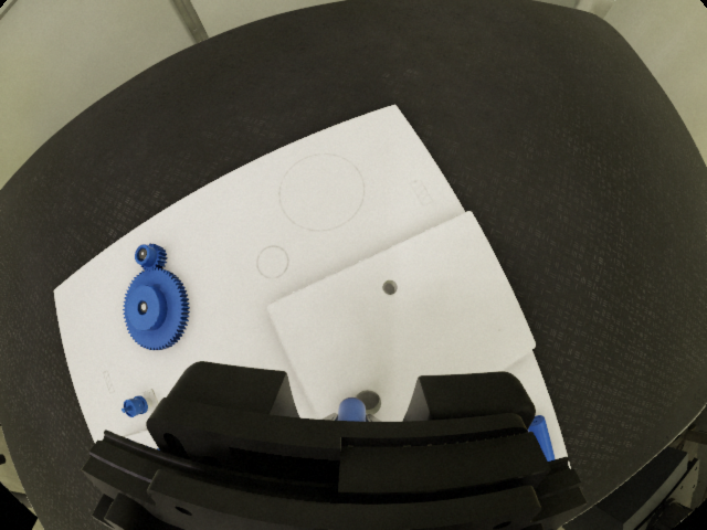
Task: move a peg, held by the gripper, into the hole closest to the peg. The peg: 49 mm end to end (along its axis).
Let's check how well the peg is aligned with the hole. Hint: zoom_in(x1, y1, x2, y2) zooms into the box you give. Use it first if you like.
zoom_in(290, 340, 410, 460)
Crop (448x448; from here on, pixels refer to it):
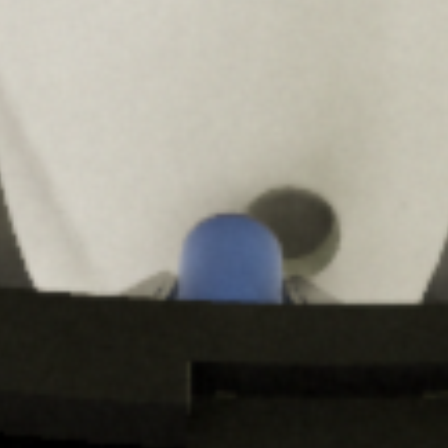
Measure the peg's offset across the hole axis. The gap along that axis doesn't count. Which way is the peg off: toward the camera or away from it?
Away from the camera, 2 mm.
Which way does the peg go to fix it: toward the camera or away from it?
Toward the camera, 2 mm.
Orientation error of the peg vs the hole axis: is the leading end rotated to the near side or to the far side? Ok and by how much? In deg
near side, 7 degrees
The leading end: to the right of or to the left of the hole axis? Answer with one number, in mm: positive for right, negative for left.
-9
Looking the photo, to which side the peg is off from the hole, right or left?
Left
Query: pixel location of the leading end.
[230, 256]
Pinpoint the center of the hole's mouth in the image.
[288, 235]
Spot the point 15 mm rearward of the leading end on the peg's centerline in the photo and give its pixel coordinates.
[228, 295]
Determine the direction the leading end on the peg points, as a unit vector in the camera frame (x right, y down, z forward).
[0.01, 0.07, 1.00]
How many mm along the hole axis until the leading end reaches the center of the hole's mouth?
Unclear at this size: probably 0 to 8 mm. A closer look would settle it.
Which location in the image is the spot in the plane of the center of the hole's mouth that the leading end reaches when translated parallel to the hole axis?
[231, 249]
